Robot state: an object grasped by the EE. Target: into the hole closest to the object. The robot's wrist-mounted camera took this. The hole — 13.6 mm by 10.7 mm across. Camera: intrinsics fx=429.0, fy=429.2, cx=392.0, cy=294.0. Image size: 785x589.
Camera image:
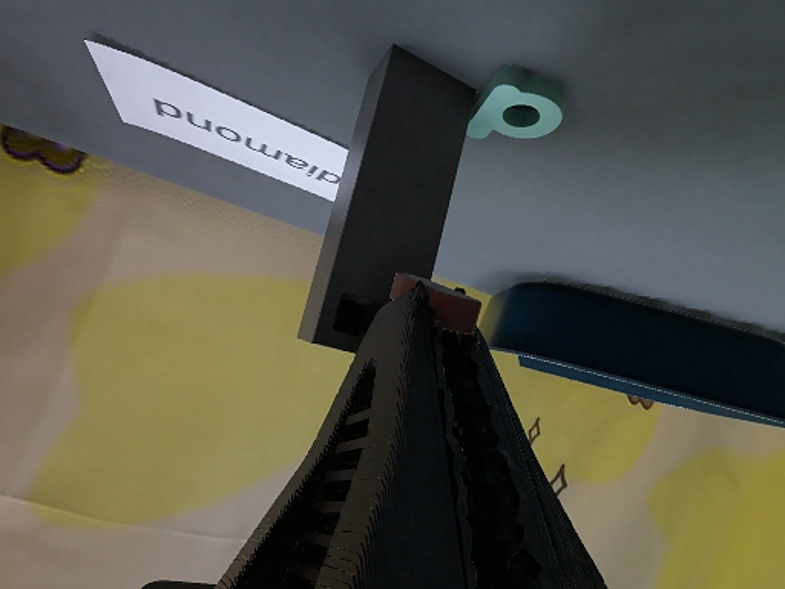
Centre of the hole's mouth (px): [360, 316]
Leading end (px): [405, 286]
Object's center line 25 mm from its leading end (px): [454, 311]
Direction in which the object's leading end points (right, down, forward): [-0.33, -0.20, 0.92]
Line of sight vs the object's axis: 24°
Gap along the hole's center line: 20.9 mm
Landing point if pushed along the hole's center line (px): [373, 289]
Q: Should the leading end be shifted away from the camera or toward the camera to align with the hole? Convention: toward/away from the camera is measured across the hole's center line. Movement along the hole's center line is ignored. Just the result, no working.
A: Toward
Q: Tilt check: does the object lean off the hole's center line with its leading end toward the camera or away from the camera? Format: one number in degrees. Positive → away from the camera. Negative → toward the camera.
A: 4
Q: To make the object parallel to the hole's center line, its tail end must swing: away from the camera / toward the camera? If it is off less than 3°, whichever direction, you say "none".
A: Away
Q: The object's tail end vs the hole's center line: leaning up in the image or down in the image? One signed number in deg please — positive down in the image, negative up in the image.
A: 13
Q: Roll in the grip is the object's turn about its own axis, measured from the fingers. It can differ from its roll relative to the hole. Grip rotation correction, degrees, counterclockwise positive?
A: -7°
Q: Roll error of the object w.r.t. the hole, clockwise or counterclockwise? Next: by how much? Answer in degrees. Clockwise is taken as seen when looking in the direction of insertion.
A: Counterclockwise, 4°
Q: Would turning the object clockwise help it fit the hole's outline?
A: Yes.
